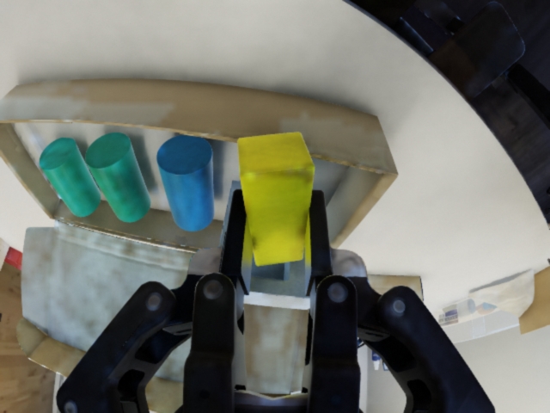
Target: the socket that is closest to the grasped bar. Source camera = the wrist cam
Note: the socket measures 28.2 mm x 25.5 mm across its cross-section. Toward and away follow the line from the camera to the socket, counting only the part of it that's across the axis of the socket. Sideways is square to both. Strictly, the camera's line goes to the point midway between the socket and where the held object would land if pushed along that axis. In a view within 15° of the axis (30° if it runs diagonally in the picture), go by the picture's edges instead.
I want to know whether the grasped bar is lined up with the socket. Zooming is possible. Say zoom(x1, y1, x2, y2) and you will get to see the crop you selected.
zoom(150, 120, 390, 360)
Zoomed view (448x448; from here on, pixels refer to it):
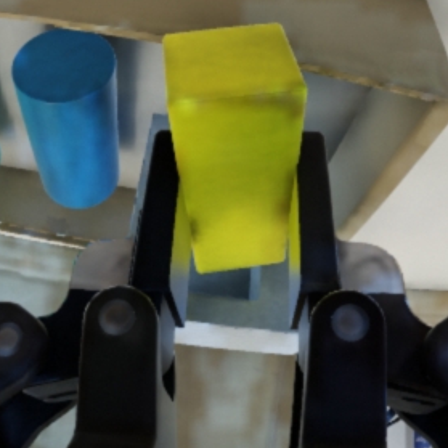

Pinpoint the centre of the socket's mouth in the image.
[215, 255]

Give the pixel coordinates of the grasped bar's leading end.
[235, 236]

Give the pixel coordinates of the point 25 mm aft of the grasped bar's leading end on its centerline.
[233, 180]

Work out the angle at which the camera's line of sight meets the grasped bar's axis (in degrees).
31

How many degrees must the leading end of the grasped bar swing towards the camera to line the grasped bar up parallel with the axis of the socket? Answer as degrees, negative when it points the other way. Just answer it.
-2

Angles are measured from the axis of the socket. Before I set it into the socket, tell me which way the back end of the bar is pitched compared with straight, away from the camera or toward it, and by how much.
Away from the camera by 2°

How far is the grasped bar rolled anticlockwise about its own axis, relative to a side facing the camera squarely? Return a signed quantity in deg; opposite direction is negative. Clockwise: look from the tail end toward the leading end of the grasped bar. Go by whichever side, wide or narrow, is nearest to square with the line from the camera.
7

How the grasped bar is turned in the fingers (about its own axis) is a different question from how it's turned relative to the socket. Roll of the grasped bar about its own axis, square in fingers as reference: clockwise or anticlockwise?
anticlockwise

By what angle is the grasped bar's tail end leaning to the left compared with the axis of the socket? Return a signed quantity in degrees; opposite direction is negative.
13

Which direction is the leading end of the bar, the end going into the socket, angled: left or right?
right

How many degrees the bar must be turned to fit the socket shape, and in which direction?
12° clockwise

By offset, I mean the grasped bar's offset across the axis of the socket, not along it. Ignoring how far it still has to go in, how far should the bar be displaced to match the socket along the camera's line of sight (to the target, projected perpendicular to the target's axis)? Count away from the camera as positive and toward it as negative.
-2 mm

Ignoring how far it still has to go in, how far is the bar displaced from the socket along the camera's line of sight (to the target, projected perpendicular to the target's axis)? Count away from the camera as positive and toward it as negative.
+2 mm

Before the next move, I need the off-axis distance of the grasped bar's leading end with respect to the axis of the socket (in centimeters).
0.4
